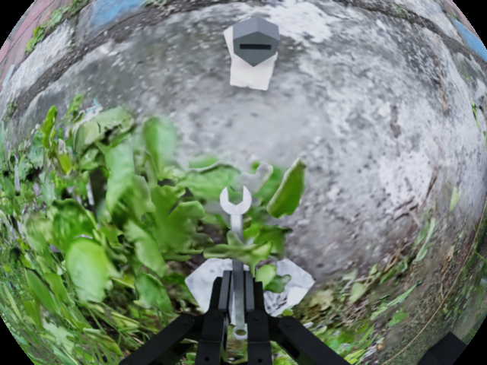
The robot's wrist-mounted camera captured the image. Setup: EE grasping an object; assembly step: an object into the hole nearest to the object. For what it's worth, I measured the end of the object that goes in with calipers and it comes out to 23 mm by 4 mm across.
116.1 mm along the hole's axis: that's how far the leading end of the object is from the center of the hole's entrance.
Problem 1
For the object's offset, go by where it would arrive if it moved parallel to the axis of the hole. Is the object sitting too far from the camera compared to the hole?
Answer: No
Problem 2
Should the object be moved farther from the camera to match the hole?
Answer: Yes
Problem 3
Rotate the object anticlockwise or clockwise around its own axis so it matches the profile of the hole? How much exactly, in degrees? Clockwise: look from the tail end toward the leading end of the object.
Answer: clockwise, 1 degree
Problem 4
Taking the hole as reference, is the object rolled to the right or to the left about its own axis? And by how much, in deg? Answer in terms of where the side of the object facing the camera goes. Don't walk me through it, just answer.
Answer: left, 1 degree
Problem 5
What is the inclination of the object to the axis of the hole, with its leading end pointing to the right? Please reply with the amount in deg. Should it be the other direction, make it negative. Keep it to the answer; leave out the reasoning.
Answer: -1
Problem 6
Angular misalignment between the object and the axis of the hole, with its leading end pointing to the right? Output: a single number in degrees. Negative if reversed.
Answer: -1
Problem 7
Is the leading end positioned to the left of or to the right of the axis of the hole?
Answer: left
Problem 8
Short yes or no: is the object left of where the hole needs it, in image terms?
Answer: Yes
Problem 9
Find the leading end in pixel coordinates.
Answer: (235, 185)
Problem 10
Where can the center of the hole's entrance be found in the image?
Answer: (255, 46)
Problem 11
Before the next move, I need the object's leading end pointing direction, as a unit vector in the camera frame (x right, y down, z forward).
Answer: [-0.02, -1.00, -0.06]
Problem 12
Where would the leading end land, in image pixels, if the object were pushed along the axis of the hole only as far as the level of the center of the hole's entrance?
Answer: (235, 42)
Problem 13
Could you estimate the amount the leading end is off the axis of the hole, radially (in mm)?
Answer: 18.3 mm
